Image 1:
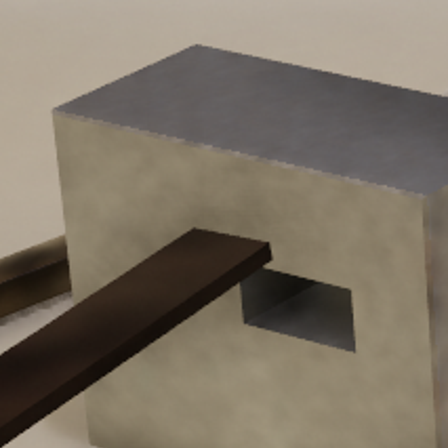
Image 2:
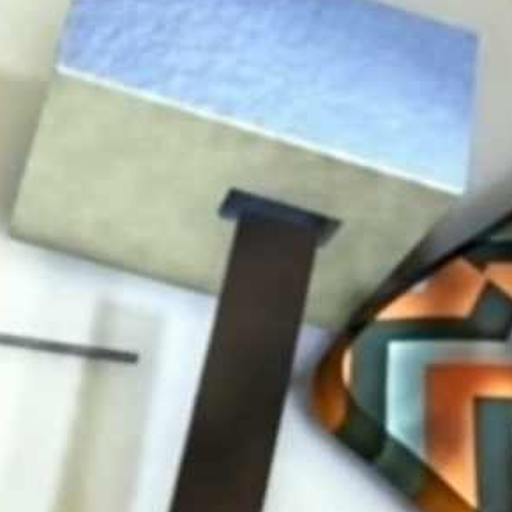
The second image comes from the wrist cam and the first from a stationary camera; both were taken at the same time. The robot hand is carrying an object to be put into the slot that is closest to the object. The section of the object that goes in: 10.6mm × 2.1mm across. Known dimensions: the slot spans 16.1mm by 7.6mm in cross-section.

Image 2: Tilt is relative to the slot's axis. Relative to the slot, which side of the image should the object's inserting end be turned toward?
Left
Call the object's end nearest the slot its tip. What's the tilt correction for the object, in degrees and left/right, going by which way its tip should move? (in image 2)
2° left
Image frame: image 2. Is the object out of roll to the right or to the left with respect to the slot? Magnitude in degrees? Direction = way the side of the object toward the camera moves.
left, 1°
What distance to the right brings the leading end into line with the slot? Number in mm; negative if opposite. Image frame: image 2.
-0.2
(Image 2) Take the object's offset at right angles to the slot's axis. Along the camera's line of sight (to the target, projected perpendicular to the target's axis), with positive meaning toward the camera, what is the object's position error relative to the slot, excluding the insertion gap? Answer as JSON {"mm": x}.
{"mm": 10.0}
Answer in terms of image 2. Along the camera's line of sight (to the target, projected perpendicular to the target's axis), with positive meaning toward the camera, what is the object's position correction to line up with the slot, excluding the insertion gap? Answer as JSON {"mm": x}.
{"mm": -10.0}
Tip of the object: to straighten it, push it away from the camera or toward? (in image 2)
Away
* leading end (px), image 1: (234, 242)
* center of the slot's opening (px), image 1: (296, 306)
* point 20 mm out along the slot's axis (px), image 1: (180, 371)
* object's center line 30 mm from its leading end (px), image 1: (51, 367)
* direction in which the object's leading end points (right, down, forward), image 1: [0.56, -0.51, 0.65]
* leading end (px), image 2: (279, 220)
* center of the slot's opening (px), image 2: (278, 218)
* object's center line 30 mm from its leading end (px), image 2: (232, 441)
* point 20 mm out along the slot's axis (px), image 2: (256, 347)
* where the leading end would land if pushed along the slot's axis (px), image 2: (287, 176)
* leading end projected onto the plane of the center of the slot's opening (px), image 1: (274, 221)
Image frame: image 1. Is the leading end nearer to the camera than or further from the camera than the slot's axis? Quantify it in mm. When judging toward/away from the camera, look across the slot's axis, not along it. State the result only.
nearer, 3.3 mm
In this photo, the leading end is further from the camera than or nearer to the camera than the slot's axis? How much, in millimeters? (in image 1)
nearer, 3.3 mm
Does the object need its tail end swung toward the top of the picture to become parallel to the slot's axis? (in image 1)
yes
